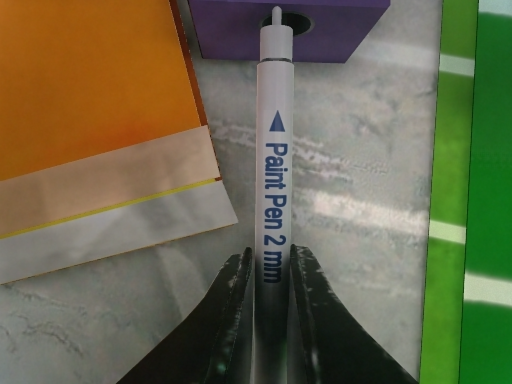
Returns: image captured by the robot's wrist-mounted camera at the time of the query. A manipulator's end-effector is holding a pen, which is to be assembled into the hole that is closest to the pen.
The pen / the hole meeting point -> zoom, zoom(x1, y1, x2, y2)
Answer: zoom(190, 0, 330, 140)
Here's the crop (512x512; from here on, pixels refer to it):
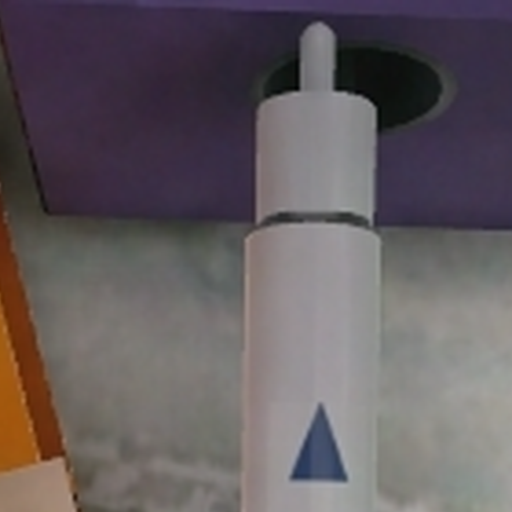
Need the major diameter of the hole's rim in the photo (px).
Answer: 180 px
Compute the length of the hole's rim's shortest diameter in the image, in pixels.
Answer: 84 px
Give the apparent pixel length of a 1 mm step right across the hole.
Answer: 13.2
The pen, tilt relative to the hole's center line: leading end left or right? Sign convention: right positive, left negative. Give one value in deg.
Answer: 0.3
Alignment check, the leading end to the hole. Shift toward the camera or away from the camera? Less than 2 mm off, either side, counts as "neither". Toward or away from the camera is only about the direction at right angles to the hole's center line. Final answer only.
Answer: Away
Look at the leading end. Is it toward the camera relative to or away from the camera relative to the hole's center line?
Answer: Toward
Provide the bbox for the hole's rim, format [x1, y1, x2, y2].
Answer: [262, 48, 442, 132]
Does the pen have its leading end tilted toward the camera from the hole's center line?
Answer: Yes
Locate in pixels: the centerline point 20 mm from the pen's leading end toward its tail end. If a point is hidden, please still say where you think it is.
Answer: [313, 328]
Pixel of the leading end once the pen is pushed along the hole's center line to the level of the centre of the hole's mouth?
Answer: [318, 11]
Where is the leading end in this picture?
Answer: [317, 24]
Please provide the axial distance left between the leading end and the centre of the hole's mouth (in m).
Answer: 0.001 m
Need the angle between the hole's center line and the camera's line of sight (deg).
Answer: 64.7°
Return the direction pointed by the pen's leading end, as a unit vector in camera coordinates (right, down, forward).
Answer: [0.01, -1.00, -0.10]
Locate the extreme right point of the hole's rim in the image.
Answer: [443, 91]
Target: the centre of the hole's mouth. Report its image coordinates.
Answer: [352, 93]
